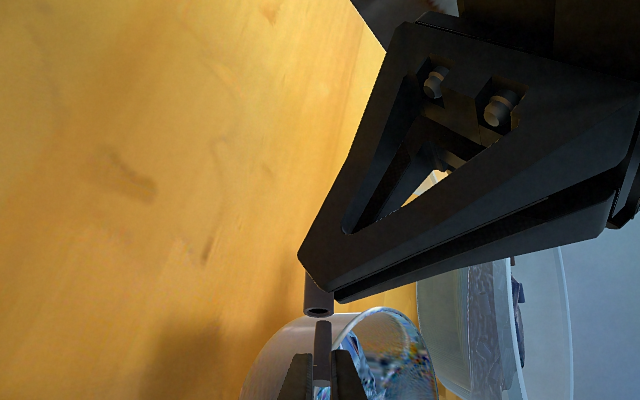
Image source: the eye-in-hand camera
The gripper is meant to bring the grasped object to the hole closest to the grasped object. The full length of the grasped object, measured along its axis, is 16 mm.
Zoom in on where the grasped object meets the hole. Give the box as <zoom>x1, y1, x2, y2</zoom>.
<zoom>260, 270, 390, 400</zoom>
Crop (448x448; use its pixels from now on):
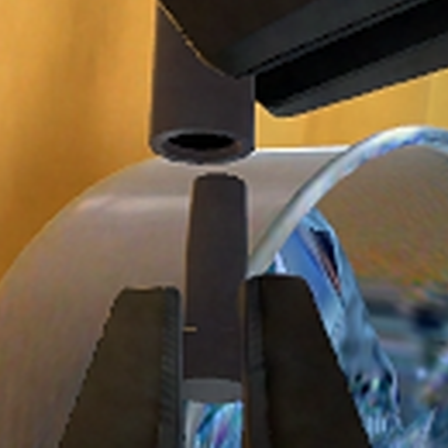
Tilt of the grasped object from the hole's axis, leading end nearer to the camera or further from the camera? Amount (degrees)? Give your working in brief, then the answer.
If it were straight, the grasped object would be seen about 71° from end-on
It's seen about 67° from end-on
Its back end leans 71 - 67 = 4° nearer to the camera, so its leading end points further from the camera
Answer: 4° further
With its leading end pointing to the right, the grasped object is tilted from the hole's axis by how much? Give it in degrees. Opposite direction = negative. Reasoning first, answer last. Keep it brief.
Leading end at (219, 184)
10 mm back along its center line: (214, 308)
If it were straight, that would be at (214, 311)
The difference has a component of 0.4 px to the left
At about 12.76 px/mm, that's 0.4 / 12.76 = 0.0 mm
Its back end leans asin(0.0 / 10) = 0° that way
Answer: 0
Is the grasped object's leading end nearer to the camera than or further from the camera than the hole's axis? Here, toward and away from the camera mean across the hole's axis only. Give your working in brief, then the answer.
Leading end at (219, 184), hole at (202, 146)
Gap along the axis ≈ 0.9 mm
Pushed straight in, it lands at (219, 173)
Its miss has a component of 25.9 px further from the camera
Scale that way ≈ 4.28 px/mm
Offset = 25.9 / 4.28 = 6.1 mm
Answer: Further
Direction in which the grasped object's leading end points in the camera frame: [0.05, -0.74, 0.67]
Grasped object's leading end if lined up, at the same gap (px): (201, 158)
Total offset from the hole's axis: 6.2 mm
